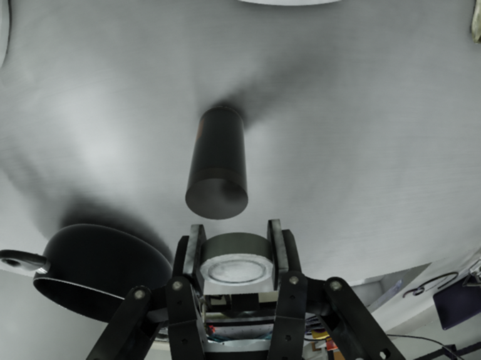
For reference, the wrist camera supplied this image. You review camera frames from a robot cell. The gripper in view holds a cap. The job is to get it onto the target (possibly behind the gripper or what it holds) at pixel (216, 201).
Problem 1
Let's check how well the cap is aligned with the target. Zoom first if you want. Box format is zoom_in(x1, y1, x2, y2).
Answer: zoom_in(150, 140, 340, 330)
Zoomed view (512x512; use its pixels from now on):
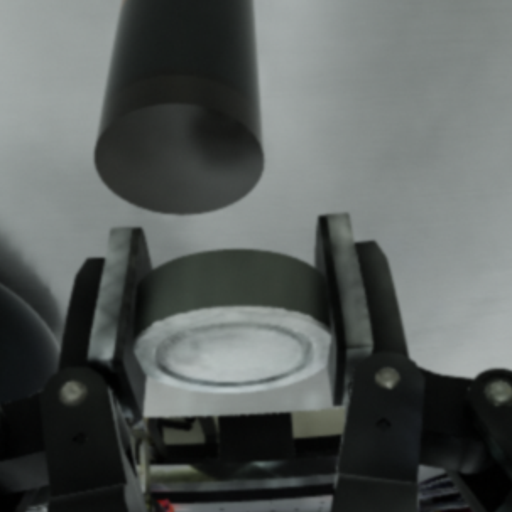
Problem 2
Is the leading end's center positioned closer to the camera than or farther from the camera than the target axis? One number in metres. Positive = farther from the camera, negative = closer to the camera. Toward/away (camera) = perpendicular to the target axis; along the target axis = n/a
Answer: +0.002
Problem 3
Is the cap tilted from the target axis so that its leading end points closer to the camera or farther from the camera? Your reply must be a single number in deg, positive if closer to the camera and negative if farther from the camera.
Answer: +0.4
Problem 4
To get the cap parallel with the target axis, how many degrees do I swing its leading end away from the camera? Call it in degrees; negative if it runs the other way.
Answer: +0.4
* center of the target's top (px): (179, 164)
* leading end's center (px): (232, 301)
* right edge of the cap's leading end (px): (328, 298)
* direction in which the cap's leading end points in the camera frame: [-0.05, -0.71, 0.70]
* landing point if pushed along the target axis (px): (229, 172)
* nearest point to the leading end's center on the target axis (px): (173, 294)
